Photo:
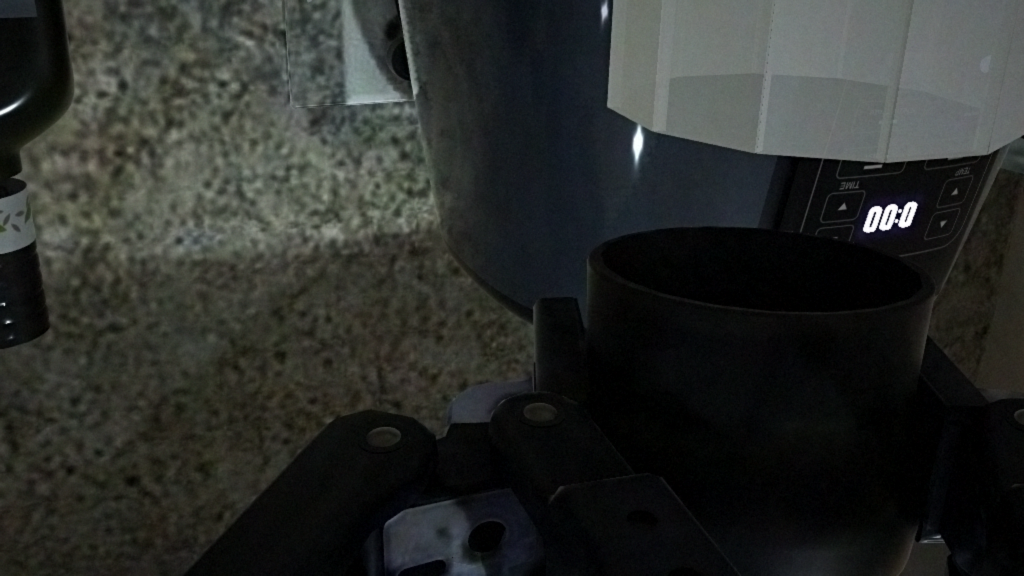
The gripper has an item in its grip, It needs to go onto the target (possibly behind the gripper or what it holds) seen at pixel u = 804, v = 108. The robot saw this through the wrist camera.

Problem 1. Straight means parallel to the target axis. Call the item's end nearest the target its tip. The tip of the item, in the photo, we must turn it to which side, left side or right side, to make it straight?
right
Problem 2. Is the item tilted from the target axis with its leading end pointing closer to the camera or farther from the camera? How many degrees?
Farther, 6 deg
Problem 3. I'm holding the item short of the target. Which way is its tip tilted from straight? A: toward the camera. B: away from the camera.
B
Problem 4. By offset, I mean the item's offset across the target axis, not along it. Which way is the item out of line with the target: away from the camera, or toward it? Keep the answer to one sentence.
It is out of line away from the camera.
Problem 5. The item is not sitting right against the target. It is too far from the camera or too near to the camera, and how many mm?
Too far from the camera, by 25.2 mm.
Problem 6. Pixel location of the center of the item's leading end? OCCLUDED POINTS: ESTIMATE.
(756, 262)
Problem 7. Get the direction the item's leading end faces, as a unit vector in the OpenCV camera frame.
[0.02, -0.96, -0.29]
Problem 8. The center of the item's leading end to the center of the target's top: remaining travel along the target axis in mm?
27.0 mm
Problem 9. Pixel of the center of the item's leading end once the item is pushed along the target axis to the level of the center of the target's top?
(781, 65)
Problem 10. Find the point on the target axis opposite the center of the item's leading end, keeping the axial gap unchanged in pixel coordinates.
(772, 340)
